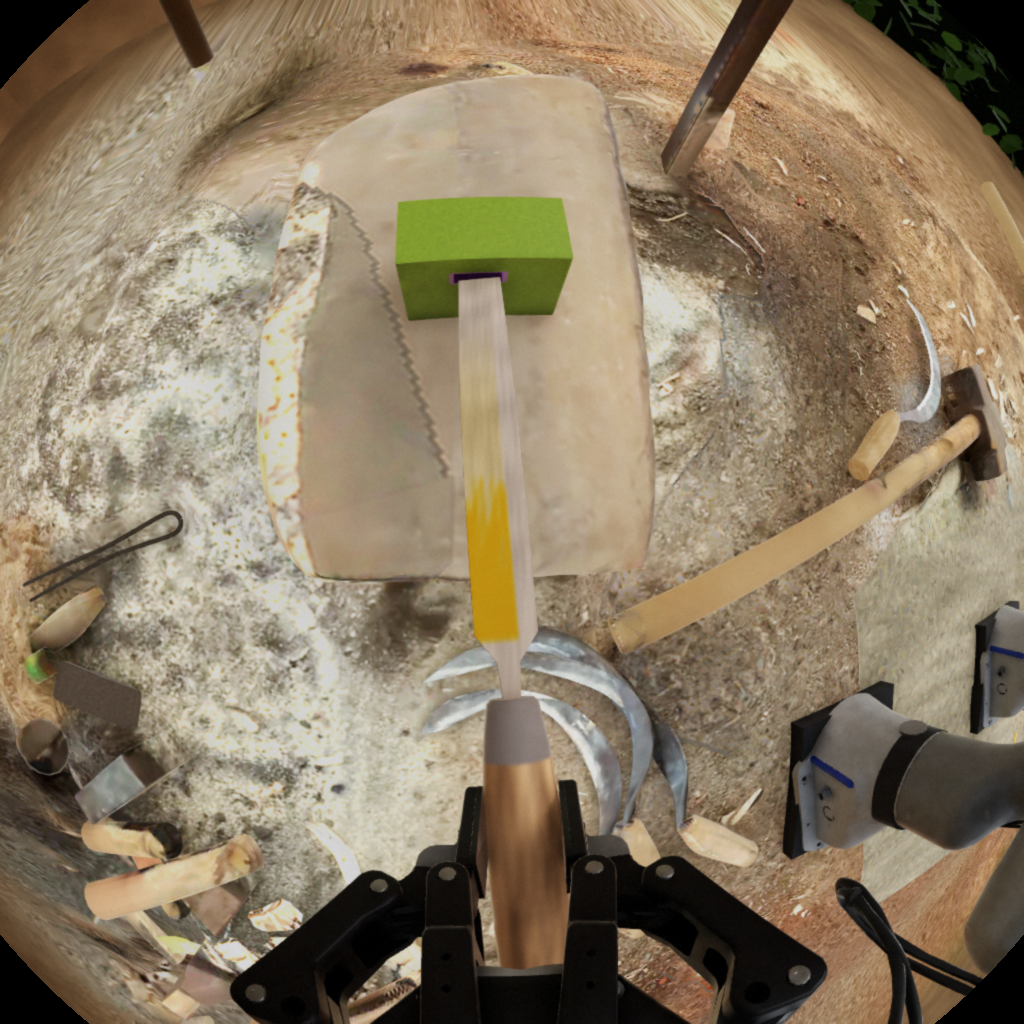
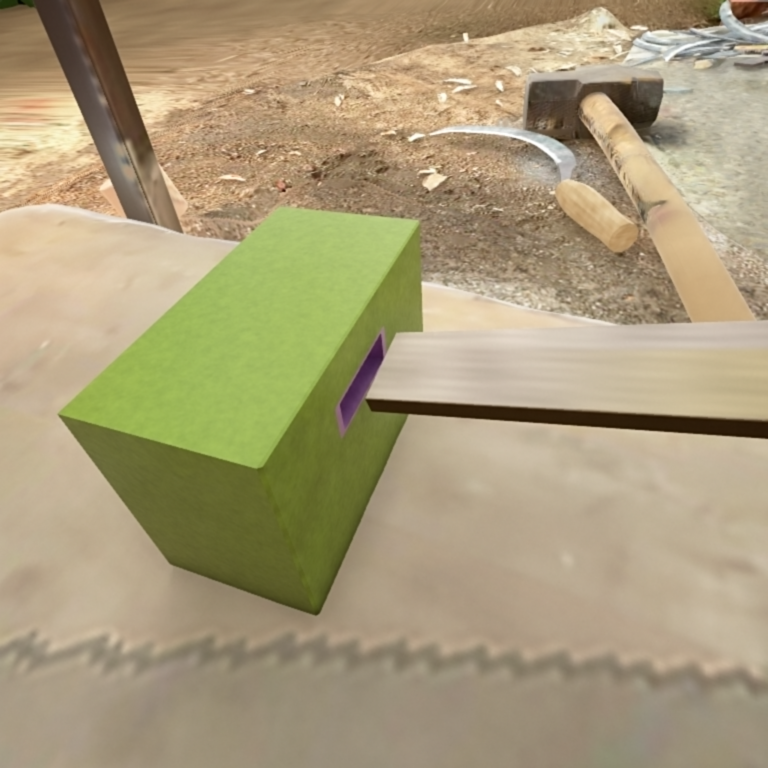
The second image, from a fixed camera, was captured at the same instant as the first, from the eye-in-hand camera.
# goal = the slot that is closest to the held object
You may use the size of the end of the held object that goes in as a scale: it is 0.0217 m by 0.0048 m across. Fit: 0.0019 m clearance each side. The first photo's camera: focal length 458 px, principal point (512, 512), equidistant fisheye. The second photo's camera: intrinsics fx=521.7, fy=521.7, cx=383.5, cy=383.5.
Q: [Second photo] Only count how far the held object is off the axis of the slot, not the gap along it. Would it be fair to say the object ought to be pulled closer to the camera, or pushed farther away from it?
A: pushed

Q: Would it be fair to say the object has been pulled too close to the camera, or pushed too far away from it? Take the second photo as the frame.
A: pulled

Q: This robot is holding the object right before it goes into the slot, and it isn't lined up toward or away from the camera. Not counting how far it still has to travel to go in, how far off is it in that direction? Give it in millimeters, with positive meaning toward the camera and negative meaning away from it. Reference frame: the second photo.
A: +3 mm

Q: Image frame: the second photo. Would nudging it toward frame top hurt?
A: Yes

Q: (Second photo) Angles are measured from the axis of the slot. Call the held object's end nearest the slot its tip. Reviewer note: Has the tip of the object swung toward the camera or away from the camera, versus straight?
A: The tip has swung 11° away from the camera.

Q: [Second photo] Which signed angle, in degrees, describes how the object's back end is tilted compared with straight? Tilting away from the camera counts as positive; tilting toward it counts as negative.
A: -11°

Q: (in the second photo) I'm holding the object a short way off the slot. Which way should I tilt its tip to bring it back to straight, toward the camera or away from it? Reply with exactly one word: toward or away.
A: toward

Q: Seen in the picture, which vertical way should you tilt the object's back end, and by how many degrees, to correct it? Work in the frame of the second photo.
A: Down, 9°

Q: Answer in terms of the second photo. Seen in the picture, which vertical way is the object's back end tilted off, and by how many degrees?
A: Up, 9°

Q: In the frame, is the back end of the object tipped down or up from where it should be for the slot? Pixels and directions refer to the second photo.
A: up

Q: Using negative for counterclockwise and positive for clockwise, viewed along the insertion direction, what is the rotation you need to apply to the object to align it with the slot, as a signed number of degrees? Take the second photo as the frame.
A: +5°
